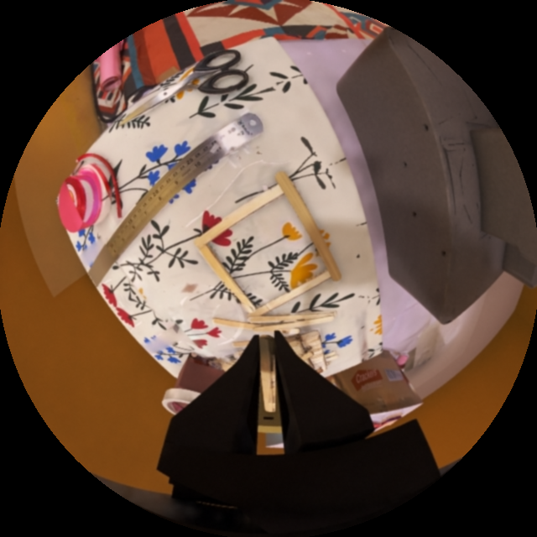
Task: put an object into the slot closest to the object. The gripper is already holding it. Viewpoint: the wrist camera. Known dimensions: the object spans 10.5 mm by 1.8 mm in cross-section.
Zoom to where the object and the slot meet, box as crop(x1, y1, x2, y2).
crop(220, 370, 320, 470)
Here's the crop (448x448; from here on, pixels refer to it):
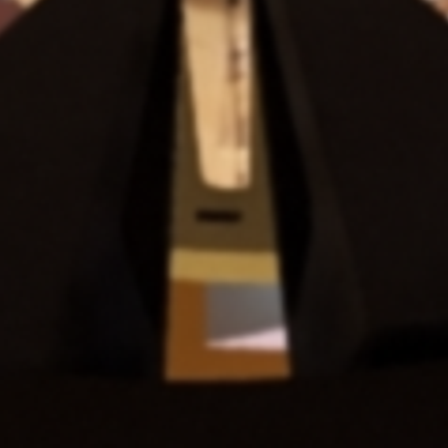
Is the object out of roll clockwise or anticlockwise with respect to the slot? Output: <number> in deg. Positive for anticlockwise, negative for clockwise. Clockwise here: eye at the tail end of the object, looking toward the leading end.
-9
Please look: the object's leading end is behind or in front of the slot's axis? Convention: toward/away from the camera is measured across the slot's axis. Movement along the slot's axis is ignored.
In front
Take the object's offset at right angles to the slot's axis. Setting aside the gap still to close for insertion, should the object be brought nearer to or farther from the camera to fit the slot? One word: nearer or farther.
farther
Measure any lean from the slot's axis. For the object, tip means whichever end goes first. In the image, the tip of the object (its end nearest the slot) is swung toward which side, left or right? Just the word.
right
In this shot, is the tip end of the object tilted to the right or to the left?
It's tilted to the right.
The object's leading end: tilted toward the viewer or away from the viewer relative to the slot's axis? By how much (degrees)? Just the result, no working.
5 deg away
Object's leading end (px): x=226, y=185
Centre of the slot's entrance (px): x=219, y=216
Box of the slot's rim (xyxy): [195, 209, 242, 223]
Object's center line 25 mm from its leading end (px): x=224, y=146
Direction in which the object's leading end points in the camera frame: [0.02, 0.90, 0.43]
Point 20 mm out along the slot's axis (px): x=229, y=190
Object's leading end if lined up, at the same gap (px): x=235, y=175
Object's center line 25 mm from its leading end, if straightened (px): x=241, y=143
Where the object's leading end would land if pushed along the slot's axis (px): x=211, y=225
